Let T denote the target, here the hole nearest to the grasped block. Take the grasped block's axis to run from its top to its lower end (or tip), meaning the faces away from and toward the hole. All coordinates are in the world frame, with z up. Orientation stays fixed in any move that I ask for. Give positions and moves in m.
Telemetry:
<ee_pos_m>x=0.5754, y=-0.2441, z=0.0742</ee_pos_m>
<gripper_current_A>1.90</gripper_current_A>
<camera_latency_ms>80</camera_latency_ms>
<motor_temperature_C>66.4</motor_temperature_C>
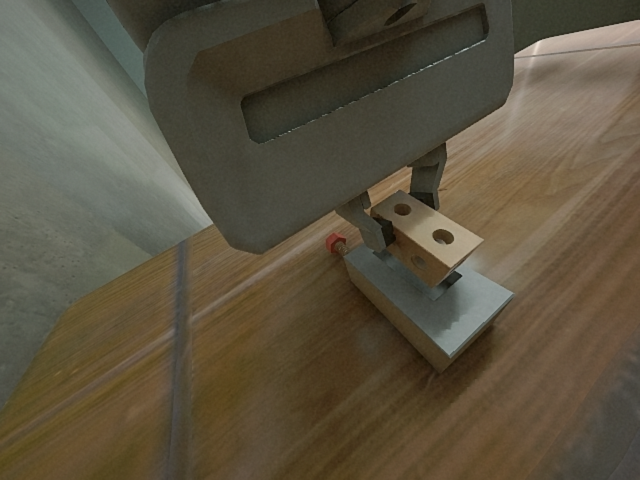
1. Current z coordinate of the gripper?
0.0742

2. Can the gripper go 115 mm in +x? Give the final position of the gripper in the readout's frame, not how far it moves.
x=0.6904, y=-0.2441, z=0.0742

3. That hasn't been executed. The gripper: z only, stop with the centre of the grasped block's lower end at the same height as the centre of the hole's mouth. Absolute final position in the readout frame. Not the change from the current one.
x=0.5754, y=-0.2441, z=0.0565
